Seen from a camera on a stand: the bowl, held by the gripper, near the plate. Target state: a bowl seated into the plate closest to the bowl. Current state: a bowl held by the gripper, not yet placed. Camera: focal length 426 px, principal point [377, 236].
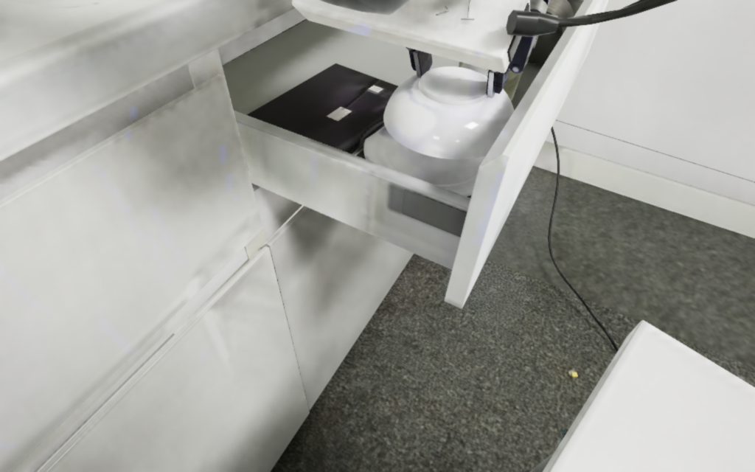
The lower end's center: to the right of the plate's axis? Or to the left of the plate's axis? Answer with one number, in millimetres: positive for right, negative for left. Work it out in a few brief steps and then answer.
Lower end at [449, 118], plate at [436, 148]
Gap along the axis ≈ 51.6 mm
Pushed straight in, it lands at [442, 159]
Its miss has a component of 7.8 px right
Scale that way ≈ 0.89 px/mm
Offset = 7.8 / 0.89 = 8.8 mm
Answer: 8.8
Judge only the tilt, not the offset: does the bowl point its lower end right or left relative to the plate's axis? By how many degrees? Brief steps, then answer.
Lower end at [449, 118]
30 mm back along its center line: [453, 91]
If it were straight, that would be at [453, 91]
The difference has a component of 0.4 px left
At about 1.04 px/mm, that's 0.4 / 1.04 = 0.4 mm
Its tail end leans asin(0.4 / 30) = 1° that way, so its lower end points right
Answer: Right, 1 degree
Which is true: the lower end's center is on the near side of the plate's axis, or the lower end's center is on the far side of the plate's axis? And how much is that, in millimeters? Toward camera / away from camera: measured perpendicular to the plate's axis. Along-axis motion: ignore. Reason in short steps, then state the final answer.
Lower end at [449, 118], plate at [436, 148]
Gap along the axis ≈ 51.6 mm
Pushed straight in, it lands at [442, 159]
Its miss has a component of 10.8 px to the near side
Scale that way ≈ 0.53 px/mm
Offset = 10.8 / 0.53 = 20.4 mm
Answer: Near side, 20.4 mm
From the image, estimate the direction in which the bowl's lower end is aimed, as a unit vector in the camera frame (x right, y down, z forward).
[-0.01, 0.67, 0.74]
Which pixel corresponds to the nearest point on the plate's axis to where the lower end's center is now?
[442, 107]
